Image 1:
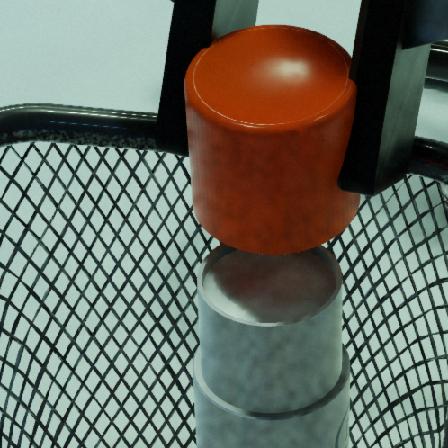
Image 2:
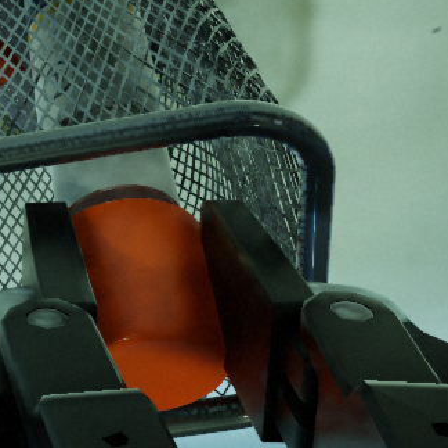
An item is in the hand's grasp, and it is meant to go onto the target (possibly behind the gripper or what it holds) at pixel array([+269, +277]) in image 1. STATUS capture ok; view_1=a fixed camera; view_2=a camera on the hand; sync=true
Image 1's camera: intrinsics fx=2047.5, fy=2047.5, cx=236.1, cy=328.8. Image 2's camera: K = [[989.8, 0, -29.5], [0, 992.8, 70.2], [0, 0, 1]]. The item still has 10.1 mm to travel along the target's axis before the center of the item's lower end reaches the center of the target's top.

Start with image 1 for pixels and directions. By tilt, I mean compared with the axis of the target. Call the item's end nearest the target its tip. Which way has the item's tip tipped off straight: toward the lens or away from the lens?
Away from the lens, by 3.6°.

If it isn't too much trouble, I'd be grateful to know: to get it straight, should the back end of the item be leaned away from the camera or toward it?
Away

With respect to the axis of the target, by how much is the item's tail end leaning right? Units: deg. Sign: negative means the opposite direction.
-1.3

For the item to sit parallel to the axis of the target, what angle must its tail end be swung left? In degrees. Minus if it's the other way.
-1.3

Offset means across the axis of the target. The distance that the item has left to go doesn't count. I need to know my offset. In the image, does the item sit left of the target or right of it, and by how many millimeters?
Right of it, 1.2 mm

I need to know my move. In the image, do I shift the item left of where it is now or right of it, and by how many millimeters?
Left of it, 1.2 mm

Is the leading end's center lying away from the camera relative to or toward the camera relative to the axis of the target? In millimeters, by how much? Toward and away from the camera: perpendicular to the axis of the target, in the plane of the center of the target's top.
7.7 mm away

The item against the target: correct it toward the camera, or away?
toward the camera
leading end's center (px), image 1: (276, 198)
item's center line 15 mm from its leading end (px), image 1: (273, 126)
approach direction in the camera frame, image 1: [0.02, 0.74, 0.67]
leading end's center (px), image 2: (124, 244)
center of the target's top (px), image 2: (120, 226)
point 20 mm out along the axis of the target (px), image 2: (137, 316)
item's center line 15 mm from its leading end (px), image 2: (137, 320)
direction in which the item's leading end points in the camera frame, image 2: [-0.04, -0.72, 0.70]
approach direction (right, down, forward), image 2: [-0.03, -0.67, 0.74]
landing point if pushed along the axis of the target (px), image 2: (116, 199)
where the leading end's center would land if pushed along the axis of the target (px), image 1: (276, 246)
